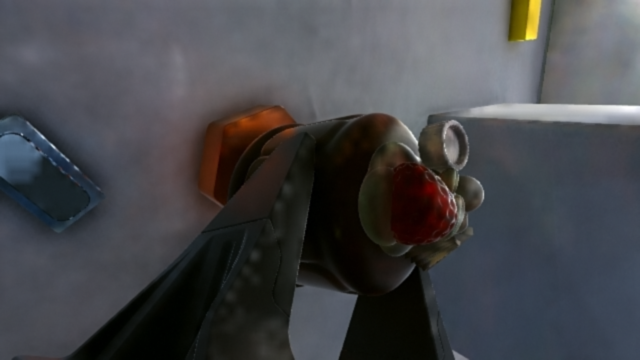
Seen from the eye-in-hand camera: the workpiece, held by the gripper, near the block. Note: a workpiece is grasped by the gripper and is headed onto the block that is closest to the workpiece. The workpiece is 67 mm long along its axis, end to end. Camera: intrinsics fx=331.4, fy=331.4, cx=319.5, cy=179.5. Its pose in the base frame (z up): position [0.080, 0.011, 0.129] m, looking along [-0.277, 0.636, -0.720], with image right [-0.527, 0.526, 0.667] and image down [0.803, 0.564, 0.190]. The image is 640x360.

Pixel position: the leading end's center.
(299, 203)
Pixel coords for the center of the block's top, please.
(270, 168)
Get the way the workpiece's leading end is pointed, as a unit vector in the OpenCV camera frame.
[-0.69, 0.06, 0.72]
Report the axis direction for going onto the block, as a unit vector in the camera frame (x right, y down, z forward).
[-0.67, -0.19, 0.72]
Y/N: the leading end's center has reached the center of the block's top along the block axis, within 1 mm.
No
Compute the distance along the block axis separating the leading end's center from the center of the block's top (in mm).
14.4 mm
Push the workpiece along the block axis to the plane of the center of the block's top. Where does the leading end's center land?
(278, 195)
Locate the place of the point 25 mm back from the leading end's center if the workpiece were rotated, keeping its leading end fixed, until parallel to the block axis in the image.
(344, 220)
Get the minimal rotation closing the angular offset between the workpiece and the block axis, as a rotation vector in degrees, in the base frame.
[-7, 12, 0]
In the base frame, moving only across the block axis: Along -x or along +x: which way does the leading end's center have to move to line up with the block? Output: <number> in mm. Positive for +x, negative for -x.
-6.0
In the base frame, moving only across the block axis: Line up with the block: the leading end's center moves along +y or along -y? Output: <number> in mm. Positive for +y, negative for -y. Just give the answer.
-11.3
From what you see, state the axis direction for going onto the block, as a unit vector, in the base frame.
[0.00, 0.00, -1.00]
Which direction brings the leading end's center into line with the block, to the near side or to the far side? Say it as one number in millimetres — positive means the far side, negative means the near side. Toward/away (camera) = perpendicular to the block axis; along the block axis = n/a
-8.6
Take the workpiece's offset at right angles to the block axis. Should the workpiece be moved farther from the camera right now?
No
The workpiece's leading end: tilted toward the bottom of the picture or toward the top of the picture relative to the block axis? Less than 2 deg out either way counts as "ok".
Down
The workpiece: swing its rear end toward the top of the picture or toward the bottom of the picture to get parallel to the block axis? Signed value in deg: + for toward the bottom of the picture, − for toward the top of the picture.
+14.1
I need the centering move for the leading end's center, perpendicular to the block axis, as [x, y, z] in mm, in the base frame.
[-6.0, -11.3, 0.0]
